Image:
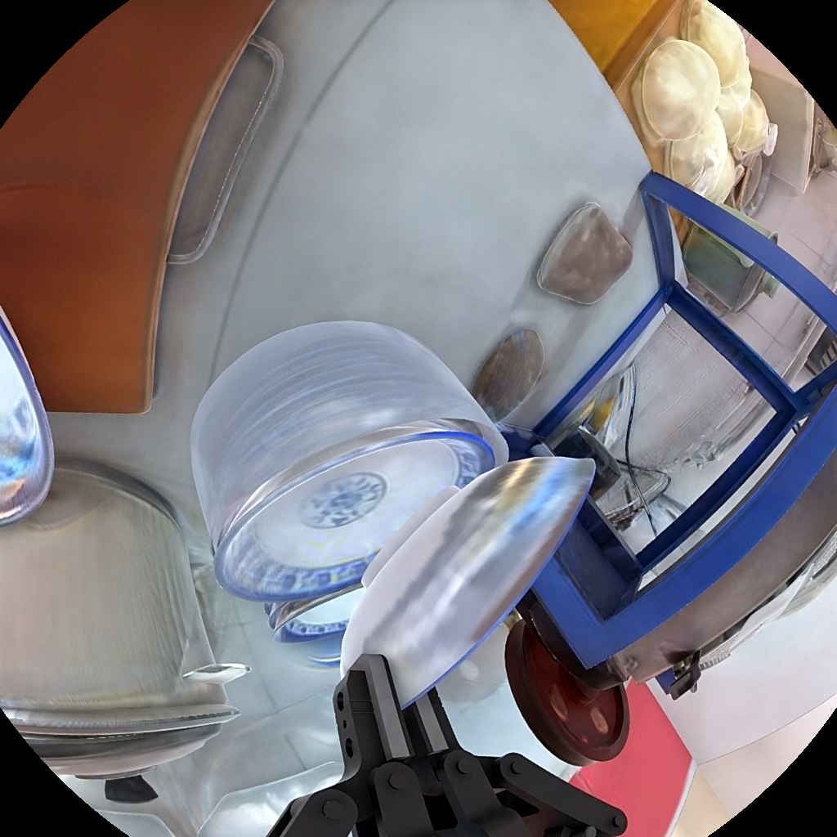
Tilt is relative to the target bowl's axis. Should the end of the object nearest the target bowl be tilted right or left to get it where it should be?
right
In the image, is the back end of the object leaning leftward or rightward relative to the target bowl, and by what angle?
Rightward, 18°
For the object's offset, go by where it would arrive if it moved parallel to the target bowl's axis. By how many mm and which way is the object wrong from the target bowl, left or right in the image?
22.3 mm right
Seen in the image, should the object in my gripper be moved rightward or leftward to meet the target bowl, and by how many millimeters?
Leftward, 22.3 mm
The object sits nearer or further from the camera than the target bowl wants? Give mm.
Nearer, 21.0 mm.
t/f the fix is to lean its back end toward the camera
true
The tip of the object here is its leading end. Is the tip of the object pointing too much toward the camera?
Yes
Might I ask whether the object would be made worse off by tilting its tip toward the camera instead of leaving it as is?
Yes
